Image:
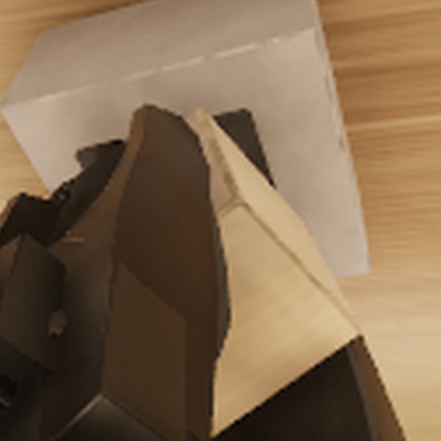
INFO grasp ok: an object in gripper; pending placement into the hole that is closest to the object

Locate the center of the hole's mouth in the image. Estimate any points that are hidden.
(187, 202)

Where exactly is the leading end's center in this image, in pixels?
(187, 220)

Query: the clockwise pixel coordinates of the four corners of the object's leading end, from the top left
(59, 218), (200, 104), (304, 223), (176, 318)

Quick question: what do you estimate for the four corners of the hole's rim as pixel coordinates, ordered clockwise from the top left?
(68, 149), (249, 107), (295, 249), (138, 277)

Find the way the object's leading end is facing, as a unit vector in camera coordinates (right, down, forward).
[-0.19, -0.48, 0.86]

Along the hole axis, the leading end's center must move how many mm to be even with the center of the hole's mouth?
4.5 mm

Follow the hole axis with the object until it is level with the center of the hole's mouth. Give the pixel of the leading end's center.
(189, 203)

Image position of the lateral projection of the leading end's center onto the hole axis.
(185, 219)

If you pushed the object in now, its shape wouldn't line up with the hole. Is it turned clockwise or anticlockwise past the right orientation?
It's turned anticlockwise past it.

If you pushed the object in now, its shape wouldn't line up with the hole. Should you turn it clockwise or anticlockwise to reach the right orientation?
Turn it clockwise.

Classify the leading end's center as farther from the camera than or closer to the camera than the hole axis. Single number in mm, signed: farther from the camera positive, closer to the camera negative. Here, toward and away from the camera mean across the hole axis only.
0.3

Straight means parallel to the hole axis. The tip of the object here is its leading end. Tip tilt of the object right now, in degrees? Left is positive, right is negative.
+12°

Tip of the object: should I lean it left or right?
Right.

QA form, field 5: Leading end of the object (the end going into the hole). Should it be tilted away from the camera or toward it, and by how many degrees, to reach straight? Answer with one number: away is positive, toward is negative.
-12°

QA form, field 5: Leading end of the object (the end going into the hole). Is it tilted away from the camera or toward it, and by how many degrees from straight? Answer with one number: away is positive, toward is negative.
12°

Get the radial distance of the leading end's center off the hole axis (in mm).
0.5 mm
